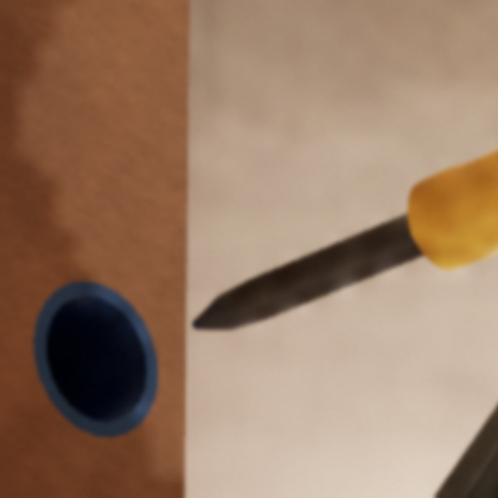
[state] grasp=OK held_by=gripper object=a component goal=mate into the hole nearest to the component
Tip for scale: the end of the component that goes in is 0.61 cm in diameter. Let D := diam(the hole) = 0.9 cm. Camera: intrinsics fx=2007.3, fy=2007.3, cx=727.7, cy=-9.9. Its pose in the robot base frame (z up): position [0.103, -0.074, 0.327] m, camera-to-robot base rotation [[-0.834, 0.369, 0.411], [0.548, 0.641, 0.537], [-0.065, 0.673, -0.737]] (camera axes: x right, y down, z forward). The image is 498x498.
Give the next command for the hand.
It's lined up and straight, so slide it straight in.

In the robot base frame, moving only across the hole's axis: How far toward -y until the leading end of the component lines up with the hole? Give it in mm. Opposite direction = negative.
0.1

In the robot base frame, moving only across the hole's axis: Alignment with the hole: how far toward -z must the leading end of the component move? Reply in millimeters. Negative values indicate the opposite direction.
0.7

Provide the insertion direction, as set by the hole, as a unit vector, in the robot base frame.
[1.00, 0.00, 0.00]

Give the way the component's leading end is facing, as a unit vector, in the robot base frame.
[1.00, 0.00, 0.00]

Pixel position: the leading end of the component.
[196, 325]

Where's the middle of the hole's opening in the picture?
[97, 358]

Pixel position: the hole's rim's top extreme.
[73, 297]

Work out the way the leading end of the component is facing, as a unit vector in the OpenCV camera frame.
[-0.83, 0.37, 0.41]

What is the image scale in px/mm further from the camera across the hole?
10.7

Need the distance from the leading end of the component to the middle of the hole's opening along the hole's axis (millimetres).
9.5

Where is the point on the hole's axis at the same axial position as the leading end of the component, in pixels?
[197, 316]
